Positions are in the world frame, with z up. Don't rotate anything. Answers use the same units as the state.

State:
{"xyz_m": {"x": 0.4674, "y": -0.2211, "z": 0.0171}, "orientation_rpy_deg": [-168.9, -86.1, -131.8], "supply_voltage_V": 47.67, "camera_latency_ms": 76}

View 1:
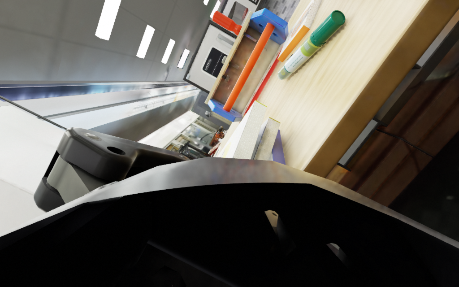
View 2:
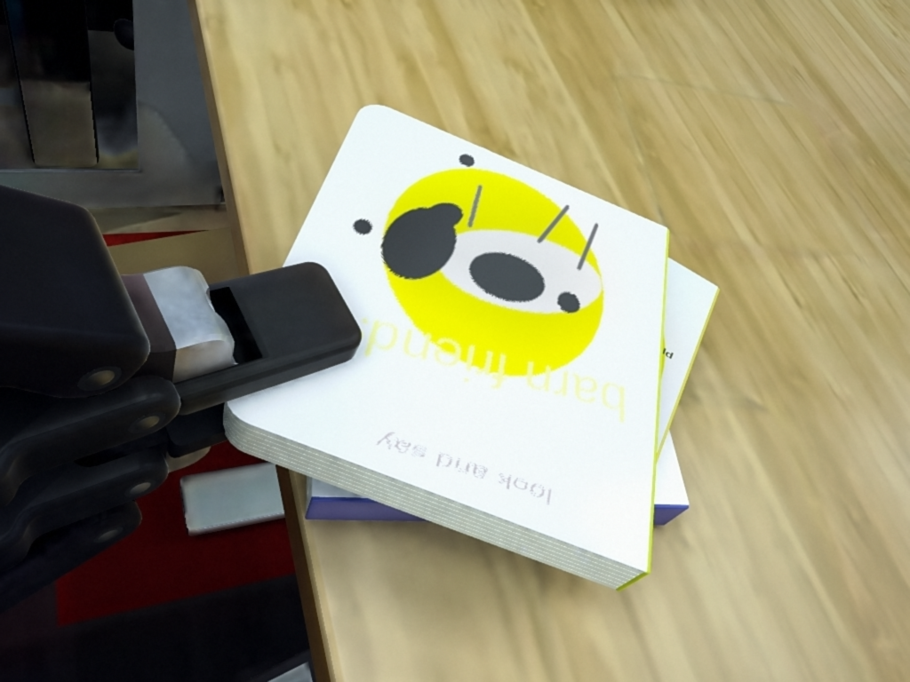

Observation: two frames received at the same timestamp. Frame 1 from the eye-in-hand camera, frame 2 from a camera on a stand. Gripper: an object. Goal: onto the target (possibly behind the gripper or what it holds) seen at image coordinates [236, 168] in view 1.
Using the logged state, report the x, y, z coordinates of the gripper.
{"x": 0.4674, "y": -0.2211, "z": 0.0171}
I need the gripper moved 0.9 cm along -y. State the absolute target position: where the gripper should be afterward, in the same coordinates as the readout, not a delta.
{"x": 0.4674, "y": -0.2301, "z": 0.0171}
